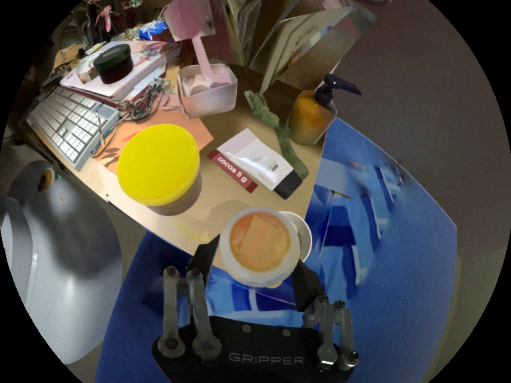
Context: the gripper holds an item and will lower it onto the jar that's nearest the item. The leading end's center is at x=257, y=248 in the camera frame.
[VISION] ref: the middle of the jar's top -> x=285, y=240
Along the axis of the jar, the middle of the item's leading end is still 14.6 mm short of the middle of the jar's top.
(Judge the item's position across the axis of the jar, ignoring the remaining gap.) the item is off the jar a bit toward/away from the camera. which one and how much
toward, 32.8 mm
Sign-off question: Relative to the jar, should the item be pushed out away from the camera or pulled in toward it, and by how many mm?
Out away from the camera, 32.8 mm
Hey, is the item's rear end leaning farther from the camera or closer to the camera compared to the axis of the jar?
Farther
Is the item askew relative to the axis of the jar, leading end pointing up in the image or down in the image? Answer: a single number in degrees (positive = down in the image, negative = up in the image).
7
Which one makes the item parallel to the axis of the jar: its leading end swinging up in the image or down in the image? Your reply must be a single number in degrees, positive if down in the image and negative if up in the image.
-7
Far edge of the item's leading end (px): x=291, y=240
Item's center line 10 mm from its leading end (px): x=260, y=246
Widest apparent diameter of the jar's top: 59 px
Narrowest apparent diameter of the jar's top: 56 px
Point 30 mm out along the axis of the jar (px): x=297, y=237
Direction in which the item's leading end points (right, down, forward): [-0.22, 0.46, 0.86]
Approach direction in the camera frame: [-0.18, 0.35, 0.92]
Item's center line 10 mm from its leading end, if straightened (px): x=259, y=247
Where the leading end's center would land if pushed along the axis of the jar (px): x=254, y=248
